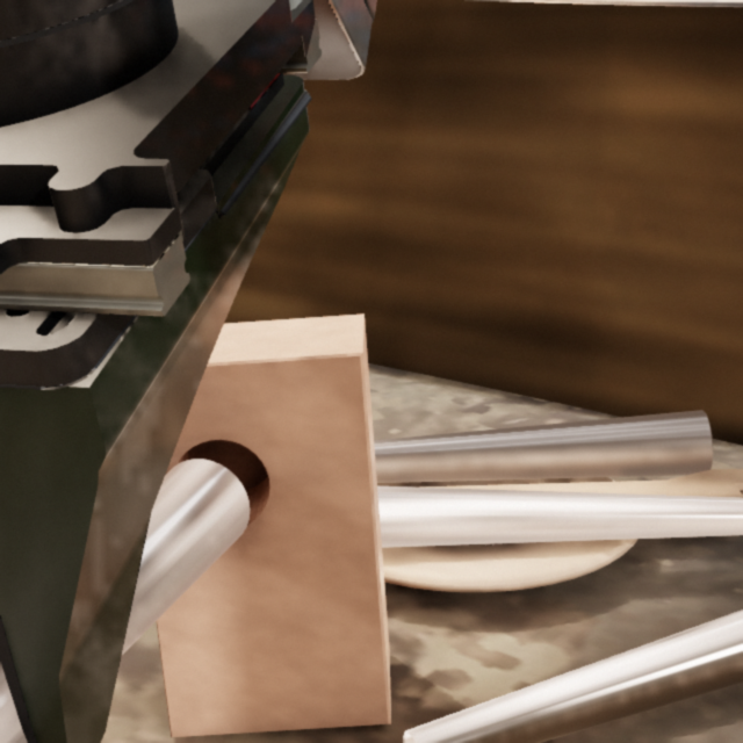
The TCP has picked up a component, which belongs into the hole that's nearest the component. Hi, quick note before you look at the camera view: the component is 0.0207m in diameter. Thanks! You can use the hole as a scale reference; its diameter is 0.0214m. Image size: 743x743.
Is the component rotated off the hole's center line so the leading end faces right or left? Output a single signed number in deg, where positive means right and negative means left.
14

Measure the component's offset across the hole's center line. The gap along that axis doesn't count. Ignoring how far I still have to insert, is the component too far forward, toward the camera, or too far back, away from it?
It's too far back.

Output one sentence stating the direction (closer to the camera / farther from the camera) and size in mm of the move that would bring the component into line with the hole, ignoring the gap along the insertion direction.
Move it 2.7 mm closer to the camera.

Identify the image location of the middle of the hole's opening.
(220, 486)

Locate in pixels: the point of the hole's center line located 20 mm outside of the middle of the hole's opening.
(209, 521)

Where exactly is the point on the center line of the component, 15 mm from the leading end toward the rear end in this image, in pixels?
(177, 531)

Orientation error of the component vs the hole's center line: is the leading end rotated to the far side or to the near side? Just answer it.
Near side

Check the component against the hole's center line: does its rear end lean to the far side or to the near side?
Far side

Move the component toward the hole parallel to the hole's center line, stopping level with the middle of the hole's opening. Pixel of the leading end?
(208, 494)

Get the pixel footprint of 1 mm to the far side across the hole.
4.3
